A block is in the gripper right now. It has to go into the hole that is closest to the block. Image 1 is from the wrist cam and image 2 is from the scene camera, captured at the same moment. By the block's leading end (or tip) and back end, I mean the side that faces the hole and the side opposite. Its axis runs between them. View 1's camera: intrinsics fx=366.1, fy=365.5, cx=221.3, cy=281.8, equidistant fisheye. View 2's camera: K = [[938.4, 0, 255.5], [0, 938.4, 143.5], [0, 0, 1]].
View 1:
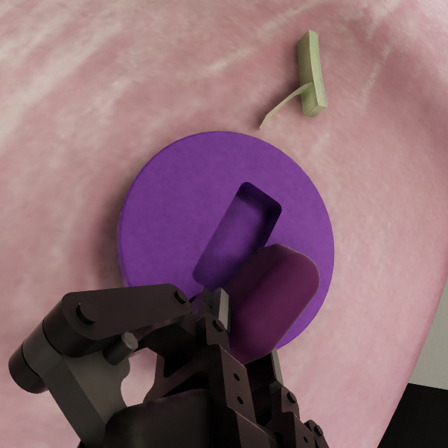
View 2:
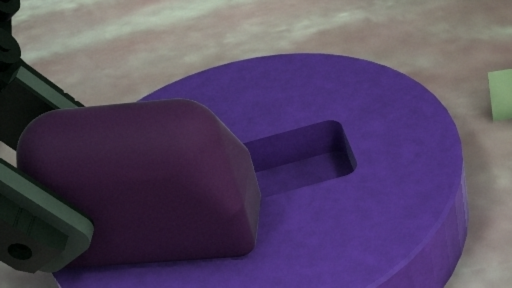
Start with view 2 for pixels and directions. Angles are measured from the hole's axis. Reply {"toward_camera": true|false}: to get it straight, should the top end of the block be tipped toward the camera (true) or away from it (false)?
{"toward_camera": false}
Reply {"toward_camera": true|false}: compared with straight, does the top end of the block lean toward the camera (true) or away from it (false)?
{"toward_camera": true}
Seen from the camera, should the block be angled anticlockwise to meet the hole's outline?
Yes
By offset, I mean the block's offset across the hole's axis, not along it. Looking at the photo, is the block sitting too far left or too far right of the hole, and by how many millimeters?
Too far left, 32 mm
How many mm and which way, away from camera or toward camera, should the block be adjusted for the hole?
14 mm away from the camera.
